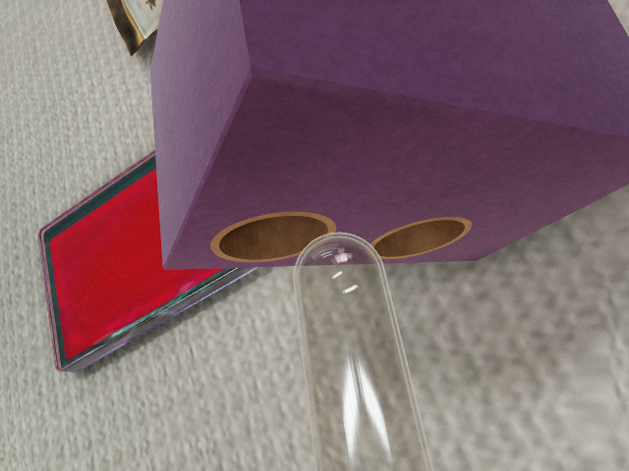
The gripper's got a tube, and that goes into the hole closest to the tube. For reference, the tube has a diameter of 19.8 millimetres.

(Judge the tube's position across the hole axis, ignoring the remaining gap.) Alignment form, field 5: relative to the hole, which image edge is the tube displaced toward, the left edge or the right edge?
Right edge

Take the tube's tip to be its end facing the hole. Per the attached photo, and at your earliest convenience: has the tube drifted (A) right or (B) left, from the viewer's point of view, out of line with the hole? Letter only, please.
A

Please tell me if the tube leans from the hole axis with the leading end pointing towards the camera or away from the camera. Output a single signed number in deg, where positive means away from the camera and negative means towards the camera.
11.2

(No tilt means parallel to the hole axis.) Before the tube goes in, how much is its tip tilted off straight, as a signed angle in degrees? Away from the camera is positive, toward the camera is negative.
+11.2°

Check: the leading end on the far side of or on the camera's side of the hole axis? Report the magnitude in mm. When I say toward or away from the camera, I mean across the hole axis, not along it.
0.2 mm to the camera's side

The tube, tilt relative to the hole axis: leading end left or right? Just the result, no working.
Right

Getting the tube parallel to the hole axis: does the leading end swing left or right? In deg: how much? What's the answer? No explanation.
2.4 deg left
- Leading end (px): (332, 239)
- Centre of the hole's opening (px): (274, 239)
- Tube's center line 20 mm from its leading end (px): (346, 321)
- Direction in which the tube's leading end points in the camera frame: [-0.13, -0.83, 0.54]
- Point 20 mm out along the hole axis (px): (288, 325)
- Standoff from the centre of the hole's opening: 2.7 mm
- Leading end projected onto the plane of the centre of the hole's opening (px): (329, 229)
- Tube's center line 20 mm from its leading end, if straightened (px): (350, 326)
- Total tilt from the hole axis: 11.5 deg
